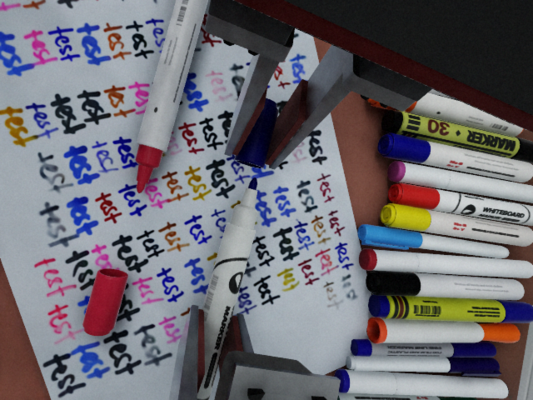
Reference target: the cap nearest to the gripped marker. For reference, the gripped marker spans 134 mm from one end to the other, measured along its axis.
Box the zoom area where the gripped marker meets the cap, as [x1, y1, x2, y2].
[200, 140, 300, 240]
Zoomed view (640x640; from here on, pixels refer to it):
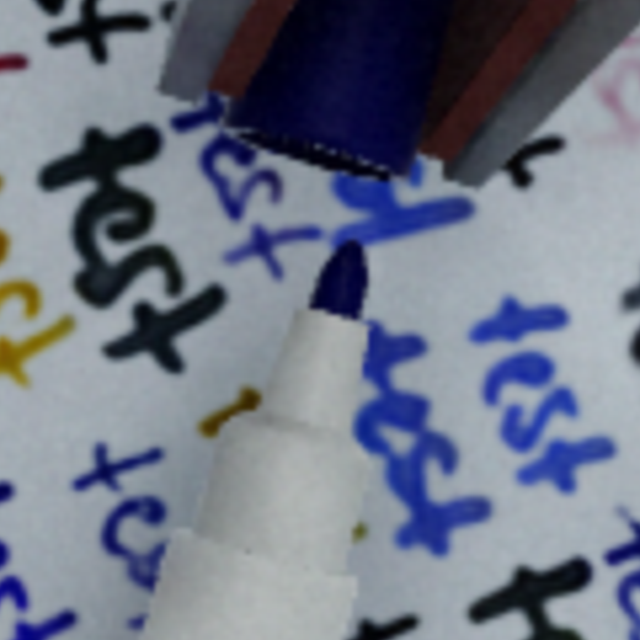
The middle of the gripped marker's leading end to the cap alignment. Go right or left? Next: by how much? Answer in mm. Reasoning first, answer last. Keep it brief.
Leading end at [355, 238], cap at [314, 156]
Gap along the axis ≈ 5.8 mm
Pushed straight in, it lands at [374, 170]
Its miss has a component of 61.6 px right
Scale that way ≈ 12.13 px/mm
Offset = 61.6 / 12.13 = 5.1 mm
Final answer: 5.1 mm left
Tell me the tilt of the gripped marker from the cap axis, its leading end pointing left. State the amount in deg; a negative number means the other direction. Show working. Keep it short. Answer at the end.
Leading end at [355, 238]
30 mm back along its center line: [255, 591]
If it were straight, that would be at [259, 590]
The difference has a component of 4.2 px left
At about 12.26 px/mm, that's 4.2 / 12.26 = 0.3 mm
Its rear end leans asin(0.3 / 30) = 1° that way, so its leading end points right
Final answer: -1
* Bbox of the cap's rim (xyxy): [234, 132, 392, 179]
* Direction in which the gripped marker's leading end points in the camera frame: [0.27, -0.96, 0.05]
